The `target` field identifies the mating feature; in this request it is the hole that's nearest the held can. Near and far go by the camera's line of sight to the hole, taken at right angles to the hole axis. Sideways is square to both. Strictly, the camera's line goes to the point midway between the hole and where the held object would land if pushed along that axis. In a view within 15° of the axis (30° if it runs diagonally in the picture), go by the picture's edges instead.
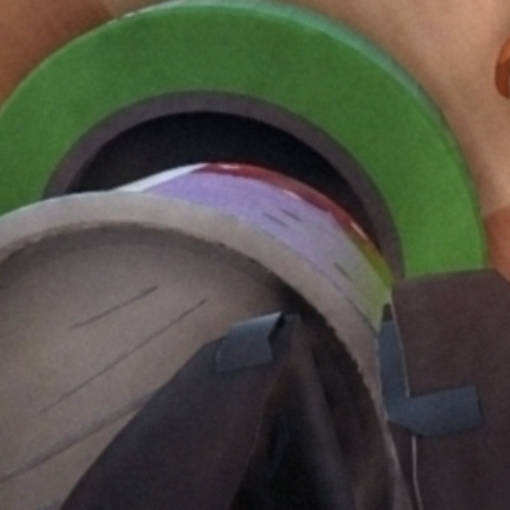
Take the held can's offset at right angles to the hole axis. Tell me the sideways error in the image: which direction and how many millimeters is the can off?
Right, 7.0 mm
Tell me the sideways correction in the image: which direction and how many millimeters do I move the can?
Left, 7.0 mm
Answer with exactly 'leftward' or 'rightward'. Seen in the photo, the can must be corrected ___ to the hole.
leftward
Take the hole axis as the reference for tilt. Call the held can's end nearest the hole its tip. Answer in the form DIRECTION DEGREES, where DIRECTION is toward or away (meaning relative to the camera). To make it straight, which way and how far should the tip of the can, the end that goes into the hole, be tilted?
toward 11.7
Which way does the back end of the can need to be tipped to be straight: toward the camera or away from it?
The back end needs to be tipped away from the camera.
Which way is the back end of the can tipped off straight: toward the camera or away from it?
The back end is tipped toward the camera.
